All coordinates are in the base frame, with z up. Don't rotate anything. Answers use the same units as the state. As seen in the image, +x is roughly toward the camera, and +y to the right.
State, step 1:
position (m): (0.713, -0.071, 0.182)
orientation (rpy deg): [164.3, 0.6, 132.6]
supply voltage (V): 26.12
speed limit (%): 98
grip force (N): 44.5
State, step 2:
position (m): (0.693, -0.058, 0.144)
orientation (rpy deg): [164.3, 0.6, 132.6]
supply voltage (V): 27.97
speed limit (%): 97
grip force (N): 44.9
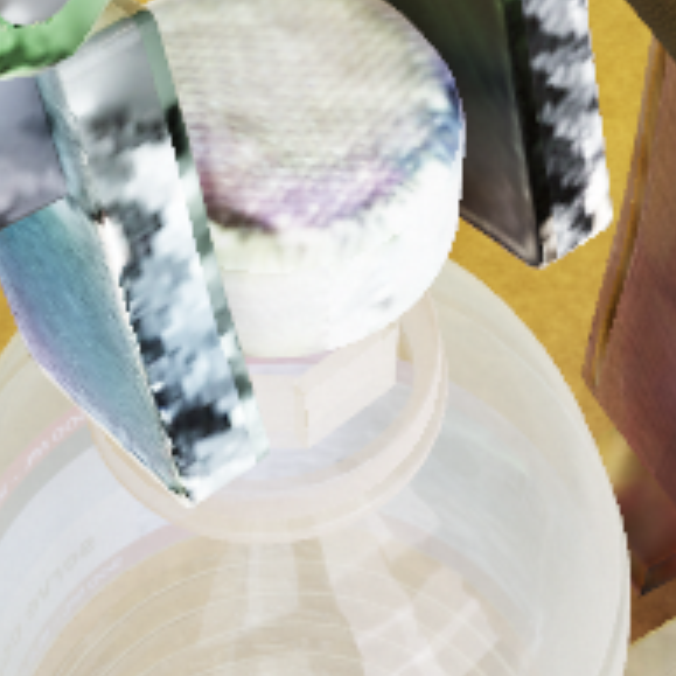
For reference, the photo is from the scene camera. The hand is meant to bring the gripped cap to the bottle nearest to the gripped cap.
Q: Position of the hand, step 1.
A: (0.713, -0.071, 0.182)
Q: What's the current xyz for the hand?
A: (0.693, -0.058, 0.144)
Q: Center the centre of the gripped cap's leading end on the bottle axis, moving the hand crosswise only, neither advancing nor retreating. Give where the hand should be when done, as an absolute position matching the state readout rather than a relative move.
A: (0.697, -0.058, 0.144)
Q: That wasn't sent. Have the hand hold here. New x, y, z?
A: (0.693, -0.058, 0.144)
